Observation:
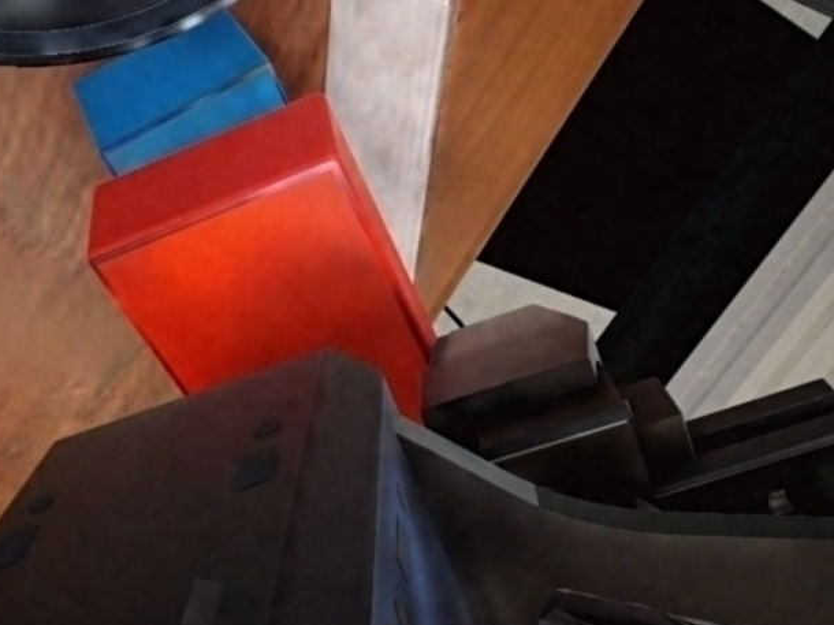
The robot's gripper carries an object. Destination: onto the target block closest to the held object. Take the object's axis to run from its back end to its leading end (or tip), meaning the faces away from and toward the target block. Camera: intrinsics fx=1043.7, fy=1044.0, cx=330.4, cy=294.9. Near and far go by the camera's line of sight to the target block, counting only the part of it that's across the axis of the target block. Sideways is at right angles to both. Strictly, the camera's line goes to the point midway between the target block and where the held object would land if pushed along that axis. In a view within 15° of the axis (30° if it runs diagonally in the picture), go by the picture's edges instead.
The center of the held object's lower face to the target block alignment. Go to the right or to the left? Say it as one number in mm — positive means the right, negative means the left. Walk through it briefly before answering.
Leading end at [348, 388], target block at [261, 252]
Gap along the axis ≈ 38.3 mm
Pushed straight on, it lands at [264, 248]
Its miss has a component of 4.7 px to the right
Scale that way ≈ 6.05 px/mm
Offset = 4.7 / 6.05 = 0.8 mm
Answer: -0.8
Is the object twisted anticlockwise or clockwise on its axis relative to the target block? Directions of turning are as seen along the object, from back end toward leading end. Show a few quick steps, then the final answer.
Across its leading end, its midline runs from [253, 423] to [445, 352]
Matched to the target block, that would run from [252, 421] to [446, 354]
So it's rolled about 2° anticlockwise
Answer: Anticlockwise
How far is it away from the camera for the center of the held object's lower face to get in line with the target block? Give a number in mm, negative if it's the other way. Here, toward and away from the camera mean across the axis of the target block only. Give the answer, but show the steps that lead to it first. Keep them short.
Leading end at [348, 388], target block at [261, 252]
Gap along the axis ≈ 38.3 mm
Pushed straight on, it lands at [264, 248]
Its miss has a component of 1.5 px nearer to the camera
Scale that way ≈ 4.93 px/mm
Offset = 1.5 / 4.93 = 0.3 mm
Answer: 0.3
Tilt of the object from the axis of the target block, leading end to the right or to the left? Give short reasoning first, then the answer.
Leading end at [348, 388]
10 mm back along its center line: [358, 442]
If it were straight, that would be at [375, 435]
The difference has a component of 19.0 px to the left
At about 7.72 px/mm, that's 19.0 / 7.72 = 2.5 mm
Its back end leans asin(2.5 / 10) = 14° that way, so its leading end points to the right
Answer: Right
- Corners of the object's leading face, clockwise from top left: [90, 184], [321, 86], [528, 531], [365, 586]
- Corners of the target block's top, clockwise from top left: [95, 152], [271, 58], [393, 331], [253, 408]
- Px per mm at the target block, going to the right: 6.0
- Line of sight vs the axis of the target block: 36 deg
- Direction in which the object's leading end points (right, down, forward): [-0.12, -0.63, 0.77]
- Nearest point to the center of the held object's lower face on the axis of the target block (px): [344, 392]
